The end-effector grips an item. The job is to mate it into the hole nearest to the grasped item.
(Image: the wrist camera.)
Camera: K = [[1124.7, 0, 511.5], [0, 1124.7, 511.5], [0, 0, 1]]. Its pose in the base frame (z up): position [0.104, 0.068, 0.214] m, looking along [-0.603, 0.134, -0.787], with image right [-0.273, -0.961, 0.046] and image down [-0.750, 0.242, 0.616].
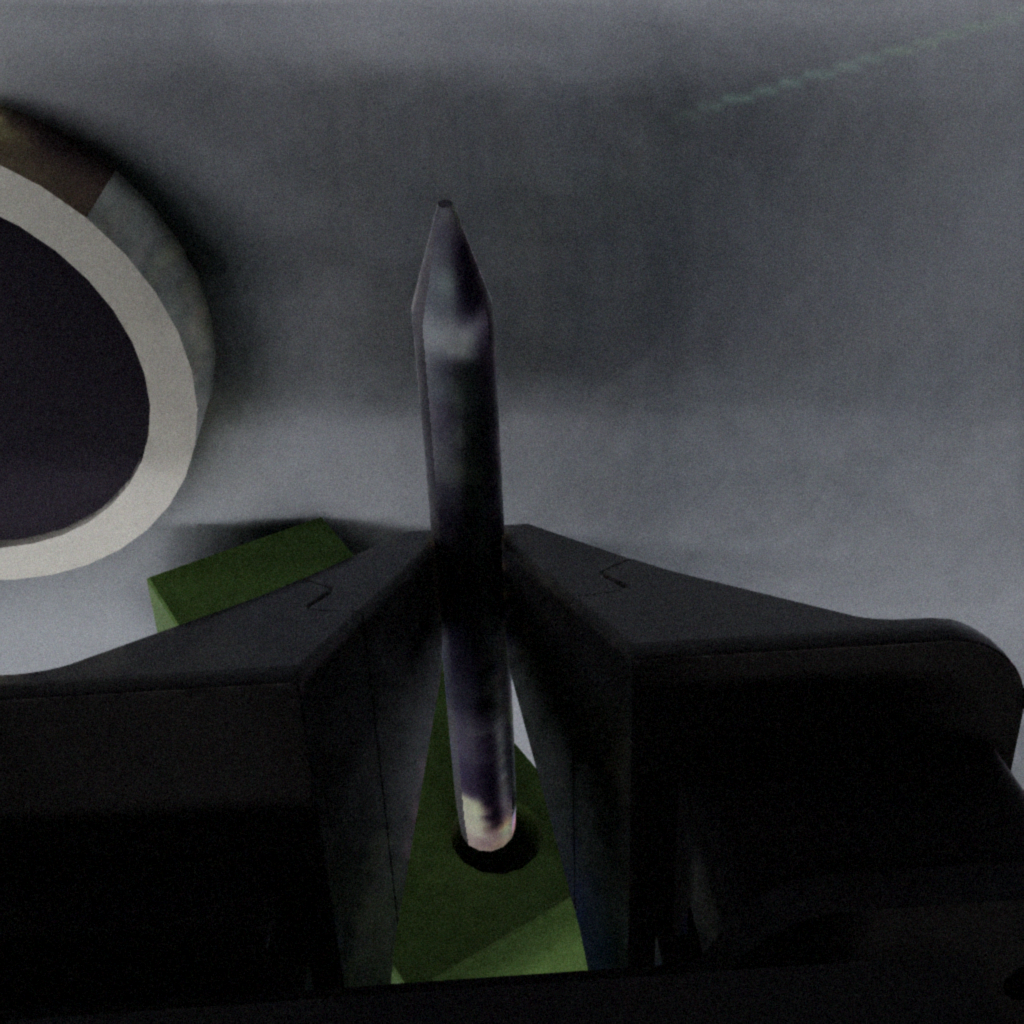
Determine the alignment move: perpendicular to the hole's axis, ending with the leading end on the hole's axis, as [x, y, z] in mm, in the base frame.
[-0.5, -1.5, 0.4]
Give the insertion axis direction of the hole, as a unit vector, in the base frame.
[-0.95, 0.32, 0.00]
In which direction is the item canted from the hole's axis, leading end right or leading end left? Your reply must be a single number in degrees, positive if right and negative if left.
3
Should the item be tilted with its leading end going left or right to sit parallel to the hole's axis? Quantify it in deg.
left, 3°
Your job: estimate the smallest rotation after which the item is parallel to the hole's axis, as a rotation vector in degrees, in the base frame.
[2, 7, -4]
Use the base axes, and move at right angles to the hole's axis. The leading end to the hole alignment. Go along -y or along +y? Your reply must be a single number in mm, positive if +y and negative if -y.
-1
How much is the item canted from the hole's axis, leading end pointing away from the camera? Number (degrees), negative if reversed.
7
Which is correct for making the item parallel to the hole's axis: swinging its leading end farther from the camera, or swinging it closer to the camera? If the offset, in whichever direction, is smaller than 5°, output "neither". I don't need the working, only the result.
closer
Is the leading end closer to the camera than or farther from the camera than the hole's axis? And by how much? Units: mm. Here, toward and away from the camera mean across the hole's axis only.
0 mm
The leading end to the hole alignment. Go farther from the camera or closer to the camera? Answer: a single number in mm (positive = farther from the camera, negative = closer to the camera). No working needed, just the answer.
0
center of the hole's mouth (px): (496, 833)
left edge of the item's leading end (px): (460, 829)
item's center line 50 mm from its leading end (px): (476, 652)
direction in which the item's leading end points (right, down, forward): [0.02, 0.71, 0.71]
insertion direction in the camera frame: [-0.04, 0.79, 0.61]
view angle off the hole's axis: 36°
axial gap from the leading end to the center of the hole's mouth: 1 mm
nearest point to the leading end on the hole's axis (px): (496, 831)
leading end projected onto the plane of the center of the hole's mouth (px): (487, 831)
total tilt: 8°
